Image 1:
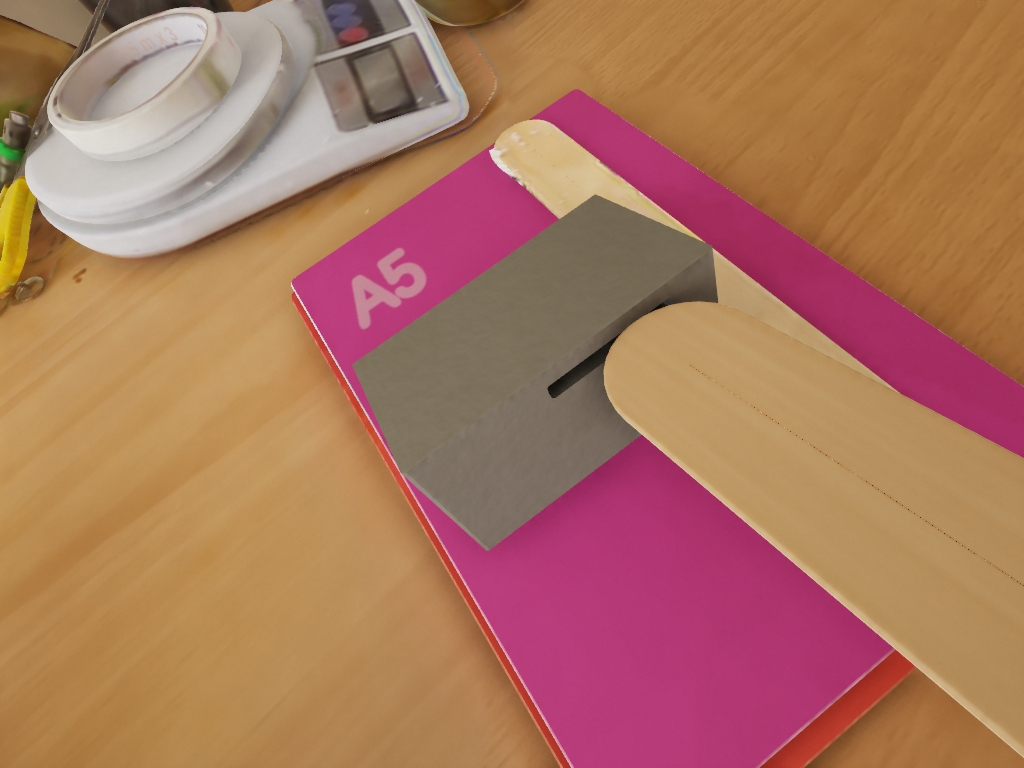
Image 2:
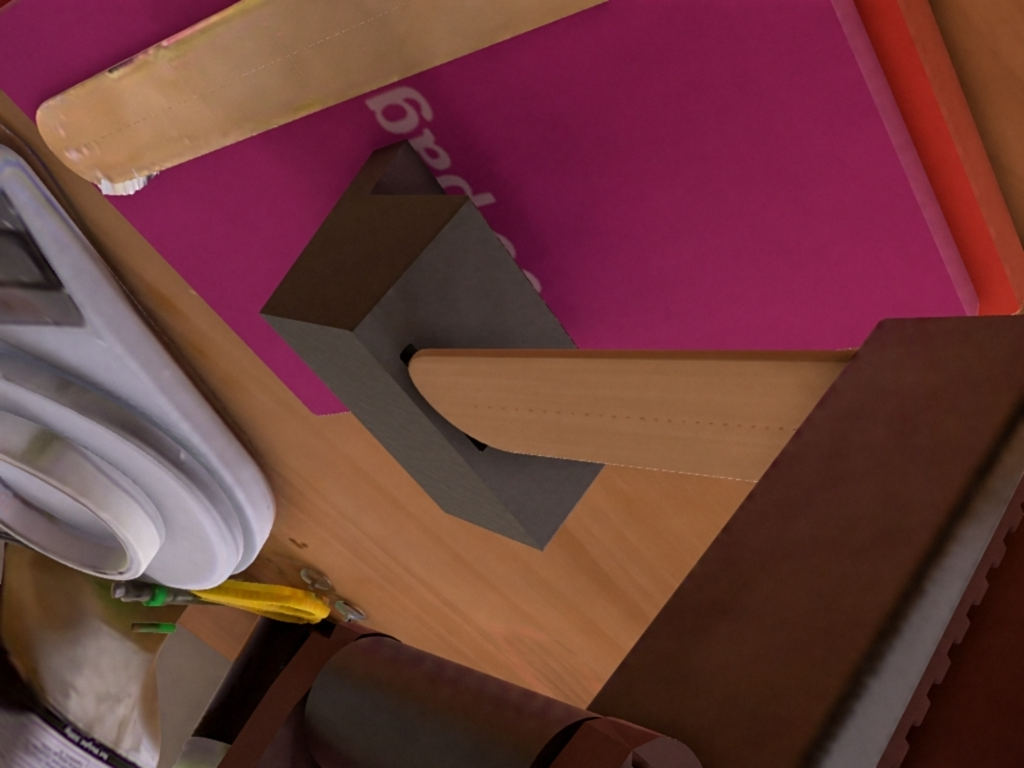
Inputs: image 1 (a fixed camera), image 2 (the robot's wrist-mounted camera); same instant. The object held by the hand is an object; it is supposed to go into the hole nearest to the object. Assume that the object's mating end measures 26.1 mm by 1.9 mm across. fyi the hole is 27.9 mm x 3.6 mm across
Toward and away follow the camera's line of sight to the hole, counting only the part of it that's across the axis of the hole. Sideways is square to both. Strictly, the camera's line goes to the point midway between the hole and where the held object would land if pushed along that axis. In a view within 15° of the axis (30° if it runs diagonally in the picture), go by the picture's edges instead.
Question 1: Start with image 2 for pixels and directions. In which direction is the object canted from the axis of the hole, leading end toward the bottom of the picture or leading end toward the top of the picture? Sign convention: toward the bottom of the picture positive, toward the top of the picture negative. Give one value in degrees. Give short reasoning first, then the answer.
Leading end at [430, 398]
50 mm back along its center line: [625, 414]
If it were straight, that would be at [621, 448]
The difference has a component of 34.3 px toward the top of the picture
At about 6.81 px/mm, that's 34.3 / 6.81 = 5.0 mm
Its tail end leans asin(5.0 / 50) = 6° that way, so its leading end points toward the bottom of the picture
=> 6
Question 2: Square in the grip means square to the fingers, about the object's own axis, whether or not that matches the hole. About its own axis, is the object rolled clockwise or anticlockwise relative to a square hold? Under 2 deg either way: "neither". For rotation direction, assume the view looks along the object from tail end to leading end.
anticlockwise
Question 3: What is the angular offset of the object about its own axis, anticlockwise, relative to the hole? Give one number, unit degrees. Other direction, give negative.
0
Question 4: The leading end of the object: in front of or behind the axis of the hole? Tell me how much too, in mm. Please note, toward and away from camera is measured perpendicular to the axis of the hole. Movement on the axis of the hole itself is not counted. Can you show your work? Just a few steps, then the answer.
Image 2: leading end at [430, 398], hole at [447, 399]
Image 1: leading end at [630, 327], hole at [611, 348]
Let g be the gap along the axis, d the offset away from image 2's camera, and s the offset downward in image 2
s ≈ 0.6 mm
In image 2 it looks -3.0 mm out along the axis: 0.59 g + 0.81 d = -3.0
In image 1 it looks -4.6 mm across the axis (down is positive): 0.99 d + 0.14 s = -4.6
Solving: g = 1.4 mm, d = -4.7 mm
=> in front, 4.7 mm
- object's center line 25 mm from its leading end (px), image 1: [754, 411]
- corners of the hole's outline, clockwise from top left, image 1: [546, 387], [671, 295], [674, 310], [552, 400]
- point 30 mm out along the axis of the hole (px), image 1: [747, 455]
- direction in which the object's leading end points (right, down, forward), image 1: [-0.54, -0.54, 0.64]
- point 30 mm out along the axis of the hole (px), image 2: [551, 426]
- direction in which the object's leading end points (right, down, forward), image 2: [-0.63, -0.03, 0.77]
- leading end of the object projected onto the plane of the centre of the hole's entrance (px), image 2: [425, 397]
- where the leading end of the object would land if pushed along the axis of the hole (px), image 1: [625, 324]
